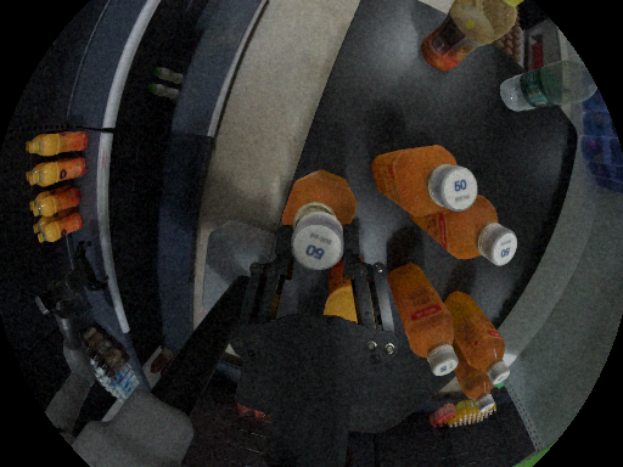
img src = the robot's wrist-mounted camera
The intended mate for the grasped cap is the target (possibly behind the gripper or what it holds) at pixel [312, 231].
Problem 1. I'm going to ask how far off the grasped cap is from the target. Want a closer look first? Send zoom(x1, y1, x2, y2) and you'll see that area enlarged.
zoom(240, 160, 370, 290)
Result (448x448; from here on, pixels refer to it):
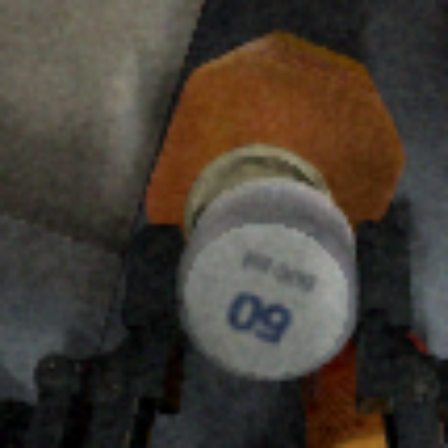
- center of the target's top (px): [250, 248]
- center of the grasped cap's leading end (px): [273, 258]
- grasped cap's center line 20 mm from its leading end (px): [266, 300]
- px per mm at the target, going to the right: 5.1
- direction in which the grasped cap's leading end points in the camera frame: [0.09, -0.34, 0.93]

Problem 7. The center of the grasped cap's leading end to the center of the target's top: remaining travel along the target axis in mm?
Unclear from this far: about 0 to 14 mm. A closer look would settle it.
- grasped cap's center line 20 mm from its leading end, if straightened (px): [264, 297]
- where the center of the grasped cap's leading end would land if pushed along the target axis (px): [274, 254]

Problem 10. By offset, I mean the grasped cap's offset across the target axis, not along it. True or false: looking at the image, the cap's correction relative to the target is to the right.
False

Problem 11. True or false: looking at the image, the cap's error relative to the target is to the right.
True
